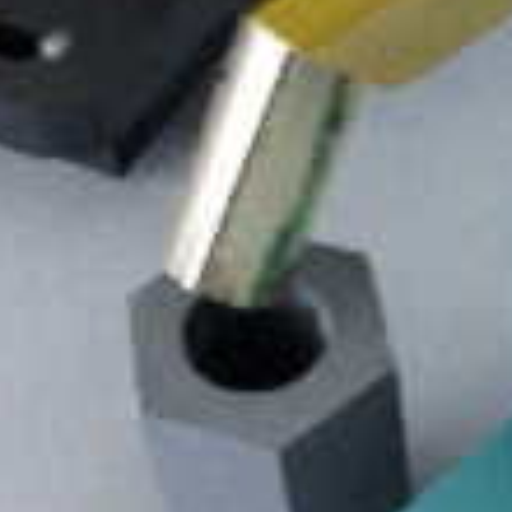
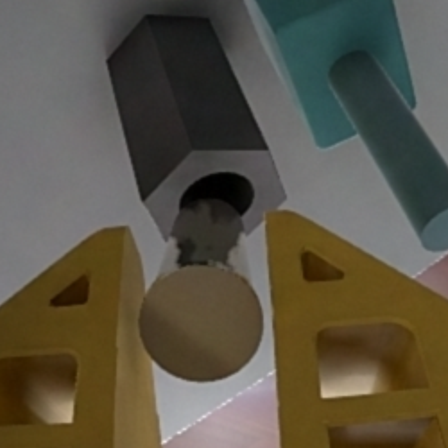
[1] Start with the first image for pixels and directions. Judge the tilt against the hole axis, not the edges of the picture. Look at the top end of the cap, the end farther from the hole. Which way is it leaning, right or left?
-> Right
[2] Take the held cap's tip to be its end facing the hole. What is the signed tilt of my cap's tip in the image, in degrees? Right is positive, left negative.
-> -30°
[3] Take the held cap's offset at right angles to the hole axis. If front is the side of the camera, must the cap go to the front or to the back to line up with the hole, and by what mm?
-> To the front, 2.8 mm.
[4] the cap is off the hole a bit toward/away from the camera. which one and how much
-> away, 2.8 mm
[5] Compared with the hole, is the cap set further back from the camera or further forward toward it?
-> Further back
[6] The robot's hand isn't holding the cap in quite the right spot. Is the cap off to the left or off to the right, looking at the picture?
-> It's off to the left.
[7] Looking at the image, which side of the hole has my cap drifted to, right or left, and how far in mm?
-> Left, 1.8 mm
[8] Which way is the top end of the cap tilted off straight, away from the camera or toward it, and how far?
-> Away from the camera, 21 degrees
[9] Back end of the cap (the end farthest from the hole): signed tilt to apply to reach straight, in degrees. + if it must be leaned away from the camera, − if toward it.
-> -21°
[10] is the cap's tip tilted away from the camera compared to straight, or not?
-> no
